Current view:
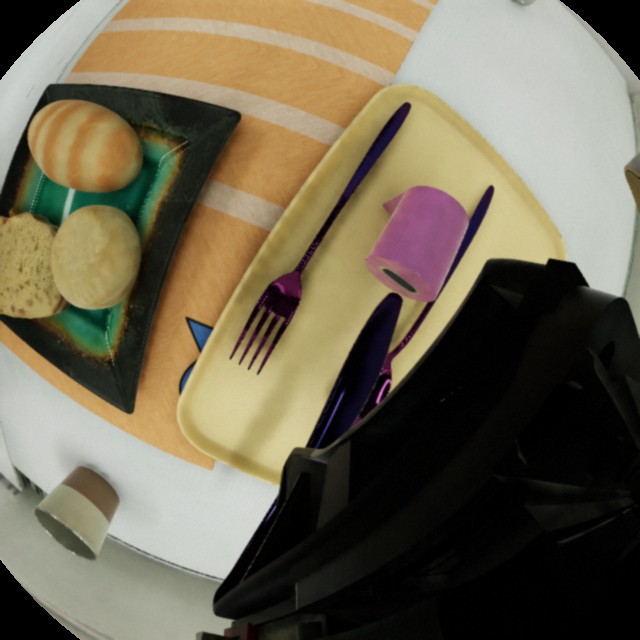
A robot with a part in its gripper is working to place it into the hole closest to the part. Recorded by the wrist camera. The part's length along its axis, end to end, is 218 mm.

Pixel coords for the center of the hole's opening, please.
(399, 280)
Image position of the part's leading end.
(397, 293)
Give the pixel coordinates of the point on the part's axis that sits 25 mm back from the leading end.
(375, 342)
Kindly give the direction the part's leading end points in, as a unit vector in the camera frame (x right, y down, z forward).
[0.44, -0.89, 0.07]
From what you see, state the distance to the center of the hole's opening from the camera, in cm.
12.8 cm
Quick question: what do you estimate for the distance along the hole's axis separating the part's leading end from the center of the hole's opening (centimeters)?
0.52
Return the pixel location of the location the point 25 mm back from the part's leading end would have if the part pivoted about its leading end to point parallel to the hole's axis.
(371, 340)
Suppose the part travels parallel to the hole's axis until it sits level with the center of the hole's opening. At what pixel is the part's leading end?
(402, 284)
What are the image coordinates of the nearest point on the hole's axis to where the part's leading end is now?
(394, 290)
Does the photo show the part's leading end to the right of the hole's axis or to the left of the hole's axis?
Right
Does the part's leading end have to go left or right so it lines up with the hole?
Left
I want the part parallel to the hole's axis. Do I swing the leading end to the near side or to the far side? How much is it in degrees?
2° to the far side
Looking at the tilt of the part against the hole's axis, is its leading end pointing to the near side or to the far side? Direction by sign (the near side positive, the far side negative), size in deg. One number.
2
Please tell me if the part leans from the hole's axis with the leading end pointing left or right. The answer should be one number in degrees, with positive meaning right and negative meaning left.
-5
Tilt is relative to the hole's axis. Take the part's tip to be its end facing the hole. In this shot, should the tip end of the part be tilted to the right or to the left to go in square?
It should be tilted to the right.
